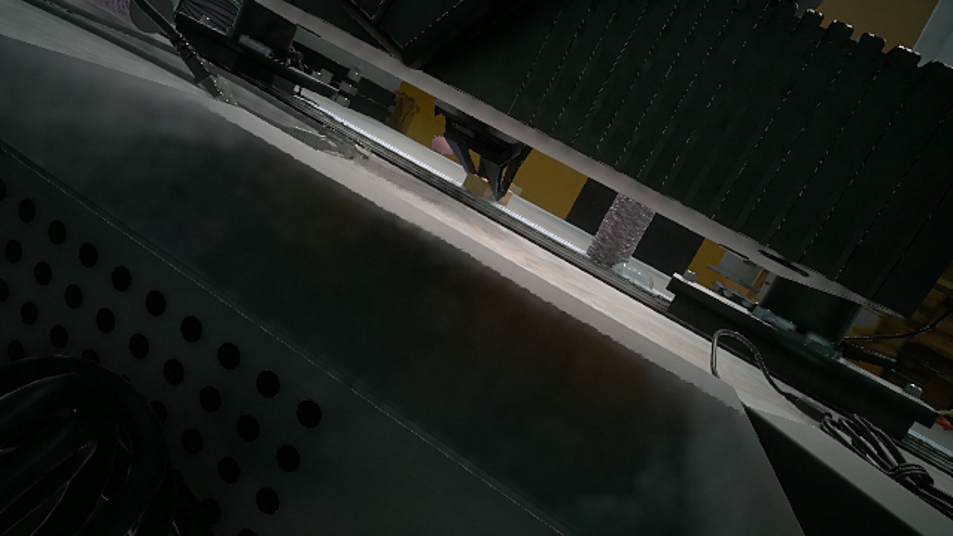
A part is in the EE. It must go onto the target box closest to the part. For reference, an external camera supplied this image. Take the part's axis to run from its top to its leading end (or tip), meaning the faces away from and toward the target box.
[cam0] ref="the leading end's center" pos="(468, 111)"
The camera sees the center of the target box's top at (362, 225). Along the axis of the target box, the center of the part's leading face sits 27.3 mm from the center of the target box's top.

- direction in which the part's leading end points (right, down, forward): [-0.46, 0.87, 0.20]
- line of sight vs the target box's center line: 78°
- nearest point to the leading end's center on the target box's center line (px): (426, 86)
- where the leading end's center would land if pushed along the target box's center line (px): (408, 235)
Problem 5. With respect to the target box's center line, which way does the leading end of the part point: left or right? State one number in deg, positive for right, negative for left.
-1
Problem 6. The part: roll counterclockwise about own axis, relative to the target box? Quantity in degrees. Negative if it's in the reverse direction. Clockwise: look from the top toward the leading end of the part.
1
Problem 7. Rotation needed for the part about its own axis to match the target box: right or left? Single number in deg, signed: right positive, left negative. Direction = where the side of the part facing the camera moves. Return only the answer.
-1
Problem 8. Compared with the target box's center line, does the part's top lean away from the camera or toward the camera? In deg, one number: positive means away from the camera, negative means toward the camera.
0
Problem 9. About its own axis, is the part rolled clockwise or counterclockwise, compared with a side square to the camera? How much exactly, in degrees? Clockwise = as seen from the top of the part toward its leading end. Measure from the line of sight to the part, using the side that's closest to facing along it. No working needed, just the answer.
clockwise, 21°
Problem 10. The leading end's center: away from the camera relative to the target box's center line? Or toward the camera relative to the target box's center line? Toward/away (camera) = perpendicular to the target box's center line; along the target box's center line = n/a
away
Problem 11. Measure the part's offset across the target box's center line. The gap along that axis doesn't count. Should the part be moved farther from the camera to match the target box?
No
